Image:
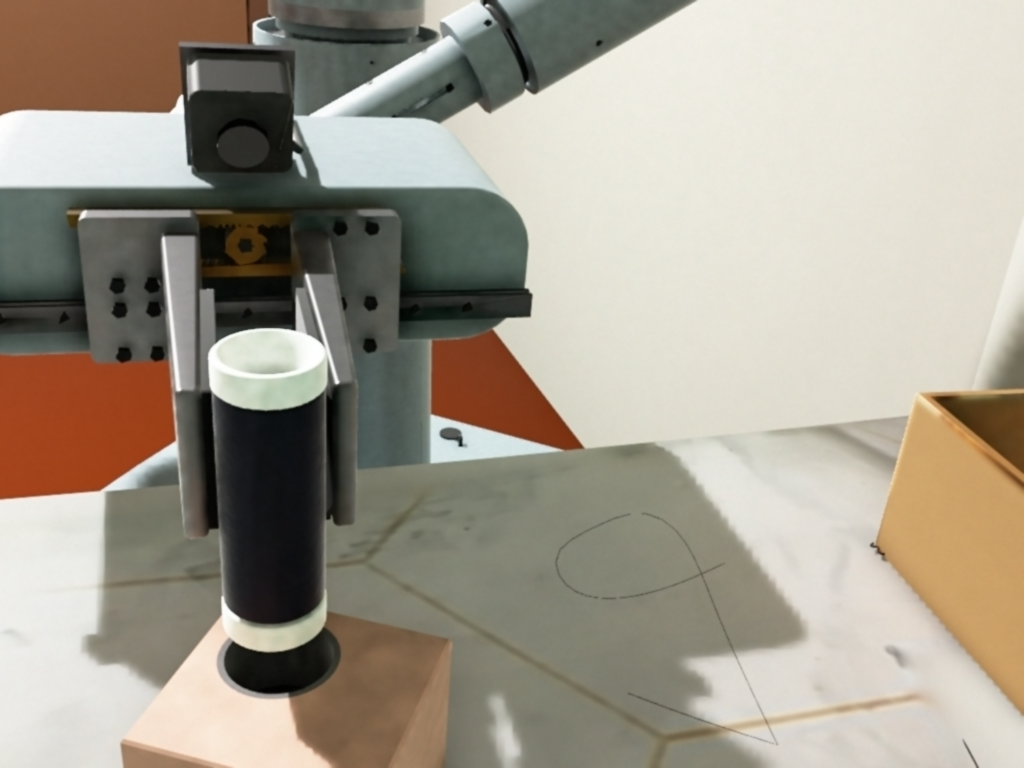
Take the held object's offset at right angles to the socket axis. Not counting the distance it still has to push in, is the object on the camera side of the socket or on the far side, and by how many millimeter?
On the far side, 2.0 mm.
